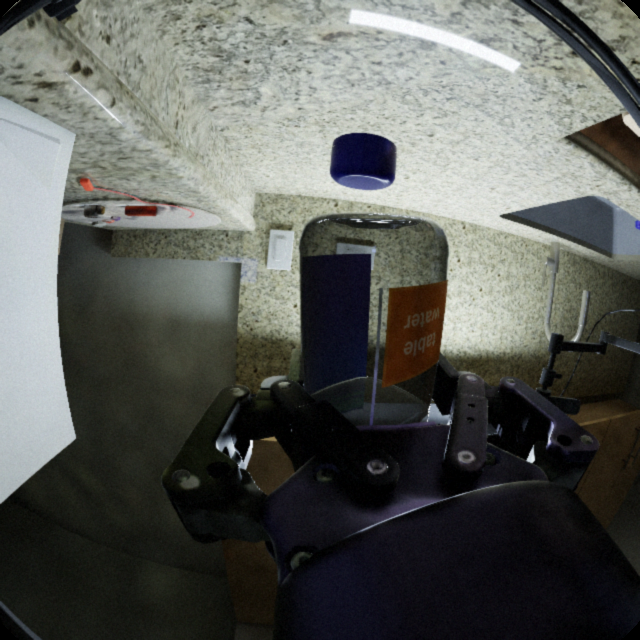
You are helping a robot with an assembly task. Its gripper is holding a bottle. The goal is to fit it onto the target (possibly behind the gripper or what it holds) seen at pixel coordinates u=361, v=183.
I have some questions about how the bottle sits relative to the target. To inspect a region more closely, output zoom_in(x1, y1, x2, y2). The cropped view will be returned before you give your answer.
zoom_in(190, 100, 500, 410)
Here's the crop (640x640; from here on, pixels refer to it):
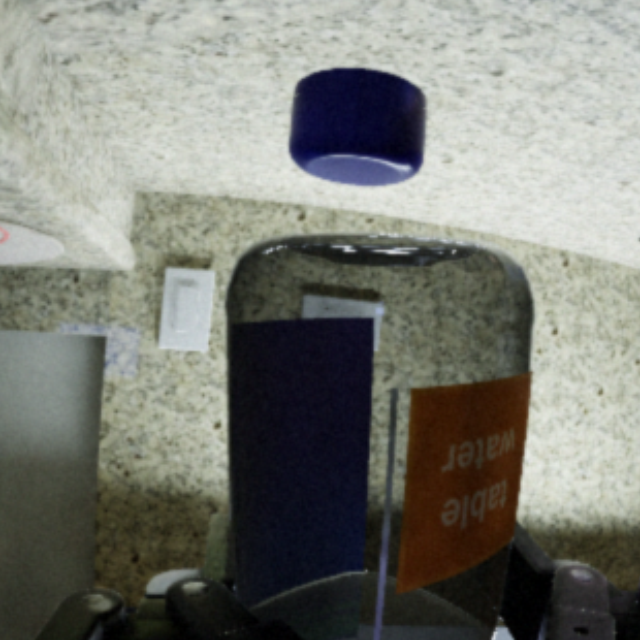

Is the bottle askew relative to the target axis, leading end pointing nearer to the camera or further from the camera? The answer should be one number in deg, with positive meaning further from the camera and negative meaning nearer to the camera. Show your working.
If it were straight, the bottle would be seen about 78° from end-on
It's seen about 87° from end-on
Its rear end leans 87 - 78 = 9° further from the camera, so its leading end points nearer to the camera
Final answer: -9

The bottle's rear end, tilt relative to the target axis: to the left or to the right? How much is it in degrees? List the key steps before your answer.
Leading end at (382, 239)
50 mm back along its center line: (375, 456)
If it were straight, that would be at (359, 462)
The difference has a component of 16.1 px to the right
At about 4.35 px/mm, that's 16.1 / 4.35 = 3.7 mm
Its rear end leans asin(3.7 / 50) = 4° that way, so its leading end points to the left
Final answer: 4 deg right
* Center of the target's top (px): (354, 172)
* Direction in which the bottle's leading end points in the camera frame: [0.00, -0.96, -0.29]
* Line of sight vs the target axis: 73 deg
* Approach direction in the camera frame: [0.10, -0.98, -0.16]
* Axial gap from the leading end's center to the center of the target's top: 15.2 mm
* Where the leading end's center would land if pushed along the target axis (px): (387, 174)
